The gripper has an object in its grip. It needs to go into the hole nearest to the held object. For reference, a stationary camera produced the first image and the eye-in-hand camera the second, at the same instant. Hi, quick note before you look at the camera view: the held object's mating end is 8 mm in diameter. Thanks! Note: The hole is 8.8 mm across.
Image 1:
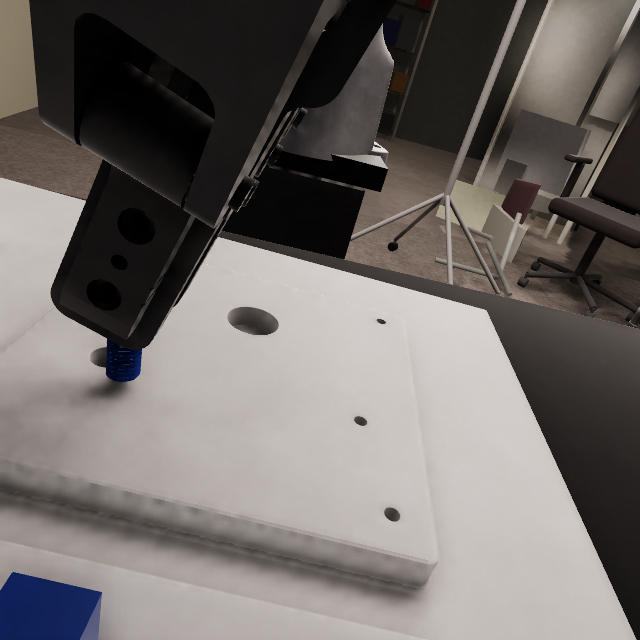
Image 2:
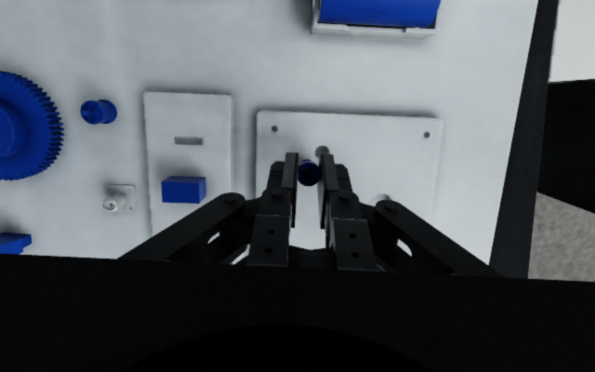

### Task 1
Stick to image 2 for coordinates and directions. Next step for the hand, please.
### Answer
Shift the object 9.2 mm right and 7.2 mm up in the image. Then slide it straight in.
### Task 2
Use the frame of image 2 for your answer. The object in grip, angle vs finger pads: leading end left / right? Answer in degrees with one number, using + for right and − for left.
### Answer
-1
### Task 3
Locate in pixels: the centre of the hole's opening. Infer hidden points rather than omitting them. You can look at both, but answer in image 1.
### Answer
(108, 356)
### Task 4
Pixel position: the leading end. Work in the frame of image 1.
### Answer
(123, 373)
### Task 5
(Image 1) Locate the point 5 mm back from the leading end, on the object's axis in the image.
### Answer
(124, 356)
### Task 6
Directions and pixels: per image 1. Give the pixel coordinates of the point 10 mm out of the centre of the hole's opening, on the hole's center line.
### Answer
(110, 325)
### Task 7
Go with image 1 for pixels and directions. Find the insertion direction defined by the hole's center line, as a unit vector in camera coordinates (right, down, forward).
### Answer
[-0.25, 0.84, 0.48]
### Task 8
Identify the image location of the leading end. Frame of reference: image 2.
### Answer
(307, 165)
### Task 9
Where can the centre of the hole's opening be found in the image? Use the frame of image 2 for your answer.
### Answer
(322, 153)
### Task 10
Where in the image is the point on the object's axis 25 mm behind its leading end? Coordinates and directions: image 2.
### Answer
(308, 173)
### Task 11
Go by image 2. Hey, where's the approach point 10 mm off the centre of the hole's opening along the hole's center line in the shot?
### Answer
(323, 155)
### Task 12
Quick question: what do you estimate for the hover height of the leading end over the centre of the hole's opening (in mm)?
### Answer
3.3 mm
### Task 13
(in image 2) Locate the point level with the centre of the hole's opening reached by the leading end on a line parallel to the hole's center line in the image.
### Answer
(306, 164)
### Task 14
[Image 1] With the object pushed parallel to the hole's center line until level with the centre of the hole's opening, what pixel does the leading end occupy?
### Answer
(122, 383)
